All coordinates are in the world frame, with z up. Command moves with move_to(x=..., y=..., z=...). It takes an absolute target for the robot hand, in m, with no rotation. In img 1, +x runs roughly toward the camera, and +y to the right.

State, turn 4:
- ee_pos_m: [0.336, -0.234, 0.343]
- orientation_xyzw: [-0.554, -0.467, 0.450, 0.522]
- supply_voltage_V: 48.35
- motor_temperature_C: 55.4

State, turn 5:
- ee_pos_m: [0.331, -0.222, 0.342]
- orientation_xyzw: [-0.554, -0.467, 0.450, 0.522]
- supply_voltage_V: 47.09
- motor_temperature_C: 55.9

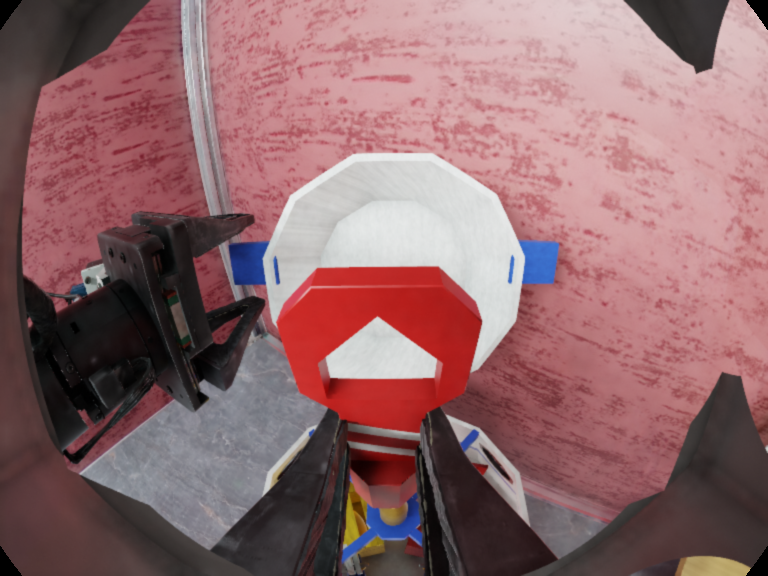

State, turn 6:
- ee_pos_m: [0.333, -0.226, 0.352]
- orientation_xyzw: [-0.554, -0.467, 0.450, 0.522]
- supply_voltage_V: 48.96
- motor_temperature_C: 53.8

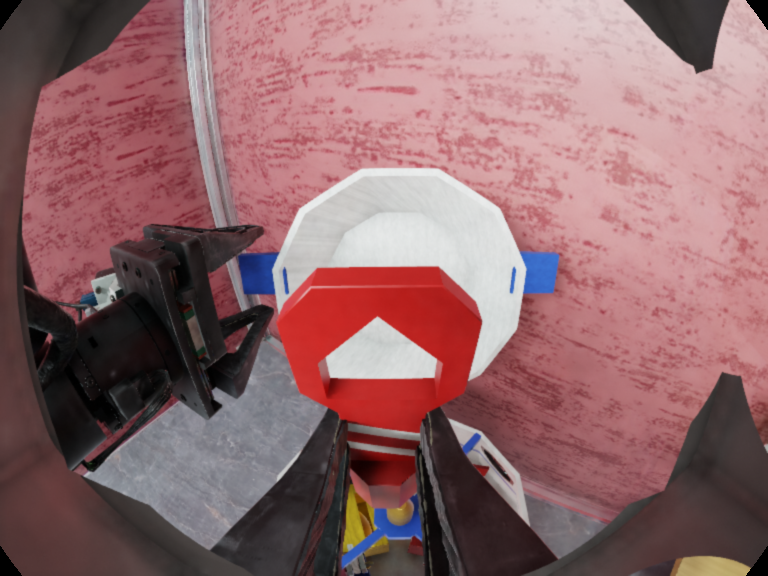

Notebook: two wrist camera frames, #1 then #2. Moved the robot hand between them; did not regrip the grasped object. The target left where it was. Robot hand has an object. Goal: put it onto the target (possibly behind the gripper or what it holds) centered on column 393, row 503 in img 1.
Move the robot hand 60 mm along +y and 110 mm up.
move_to(x=0.333, y=-0.166, z=0.462)
